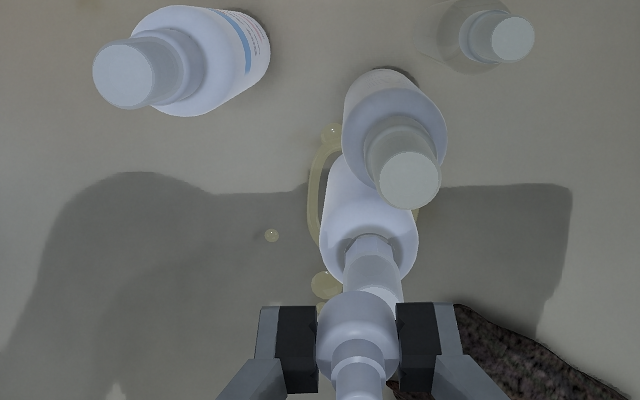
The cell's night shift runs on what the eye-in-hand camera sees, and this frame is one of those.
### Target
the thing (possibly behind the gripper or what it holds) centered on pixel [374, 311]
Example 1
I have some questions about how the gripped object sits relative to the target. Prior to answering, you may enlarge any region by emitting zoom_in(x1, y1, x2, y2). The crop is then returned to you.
zoom_in(230, 210, 420, 400)
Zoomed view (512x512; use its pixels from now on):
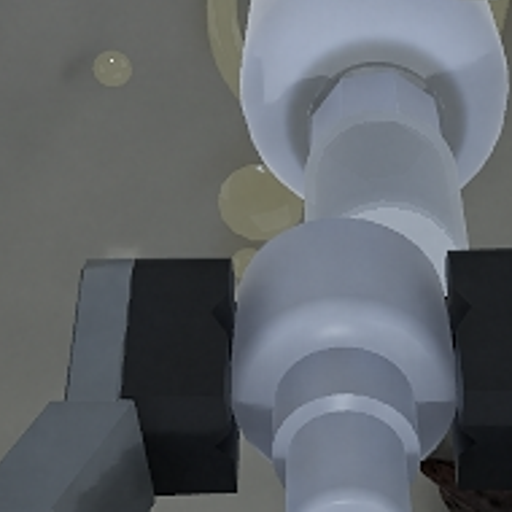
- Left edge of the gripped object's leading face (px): (236, 312)
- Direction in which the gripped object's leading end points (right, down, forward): [0.04, -0.36, 0.93]
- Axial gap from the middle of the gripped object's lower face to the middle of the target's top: 1.9 mm
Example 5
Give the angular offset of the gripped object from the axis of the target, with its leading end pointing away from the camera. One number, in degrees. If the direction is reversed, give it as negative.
-3
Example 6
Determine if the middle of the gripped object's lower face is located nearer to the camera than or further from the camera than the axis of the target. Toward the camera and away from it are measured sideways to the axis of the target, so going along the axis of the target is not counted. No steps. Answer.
Further
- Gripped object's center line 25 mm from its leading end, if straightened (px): (342, 459)
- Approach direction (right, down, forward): [0.06, -0.31, 0.95]
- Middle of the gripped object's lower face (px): (340, 308)
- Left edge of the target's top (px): (309, 275)
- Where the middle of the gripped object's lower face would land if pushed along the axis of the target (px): (340, 298)
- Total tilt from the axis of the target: 3°
